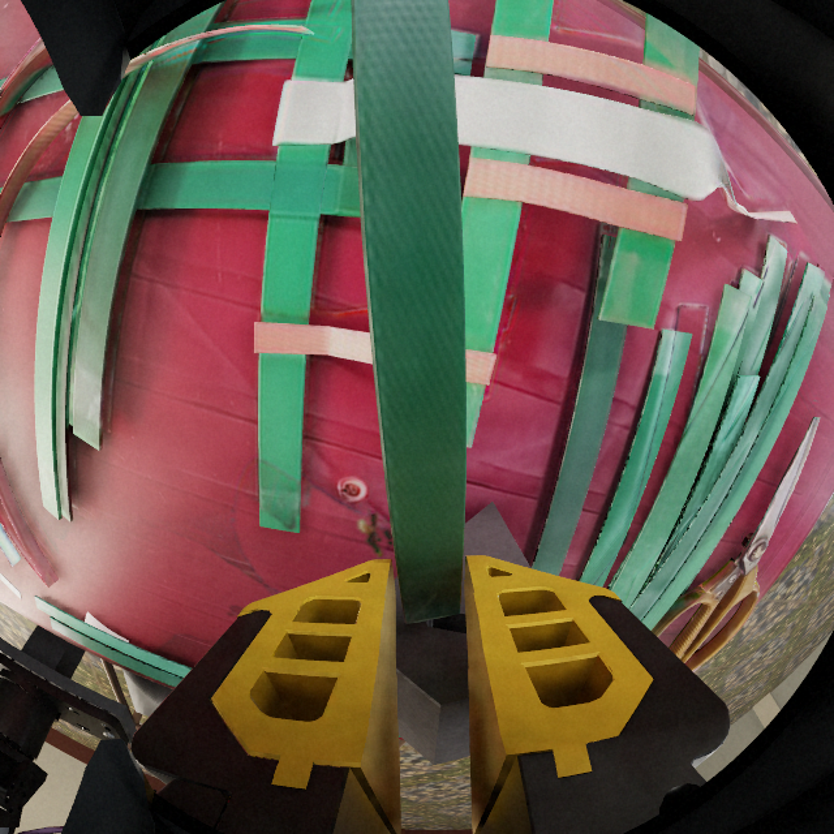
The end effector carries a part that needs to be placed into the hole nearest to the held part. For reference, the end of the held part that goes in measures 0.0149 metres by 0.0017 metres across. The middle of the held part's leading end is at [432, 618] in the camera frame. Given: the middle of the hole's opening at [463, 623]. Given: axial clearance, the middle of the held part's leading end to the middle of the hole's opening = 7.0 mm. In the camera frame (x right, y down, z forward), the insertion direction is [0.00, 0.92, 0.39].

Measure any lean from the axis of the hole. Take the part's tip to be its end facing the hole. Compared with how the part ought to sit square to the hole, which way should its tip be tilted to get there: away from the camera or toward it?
Toward it
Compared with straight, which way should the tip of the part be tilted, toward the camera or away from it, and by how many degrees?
Toward the camera, 5°
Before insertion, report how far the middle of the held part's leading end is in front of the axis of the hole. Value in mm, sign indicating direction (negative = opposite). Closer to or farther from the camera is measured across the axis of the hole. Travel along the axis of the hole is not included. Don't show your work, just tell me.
5
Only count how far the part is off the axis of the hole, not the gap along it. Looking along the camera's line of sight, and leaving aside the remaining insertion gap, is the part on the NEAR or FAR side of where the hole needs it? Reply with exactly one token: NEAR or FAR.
NEAR
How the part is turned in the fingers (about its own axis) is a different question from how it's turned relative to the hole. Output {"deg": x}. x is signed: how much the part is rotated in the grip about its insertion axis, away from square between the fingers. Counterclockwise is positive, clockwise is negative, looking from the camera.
{"deg": 7}
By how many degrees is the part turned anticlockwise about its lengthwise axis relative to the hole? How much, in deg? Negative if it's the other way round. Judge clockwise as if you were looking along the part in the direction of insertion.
22
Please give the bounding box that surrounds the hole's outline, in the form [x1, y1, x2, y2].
[427, 608, 500, 637]
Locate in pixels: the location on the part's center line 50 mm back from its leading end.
[418, 456]
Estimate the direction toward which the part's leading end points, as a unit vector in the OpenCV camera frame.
[0.07, 0.88, 0.47]
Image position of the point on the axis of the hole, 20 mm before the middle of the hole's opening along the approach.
[469, 572]
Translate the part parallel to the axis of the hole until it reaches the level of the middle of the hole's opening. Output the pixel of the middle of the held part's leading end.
[431, 634]
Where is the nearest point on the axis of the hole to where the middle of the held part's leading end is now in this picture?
[465, 607]
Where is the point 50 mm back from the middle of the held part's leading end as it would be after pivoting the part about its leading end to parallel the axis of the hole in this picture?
[439, 444]
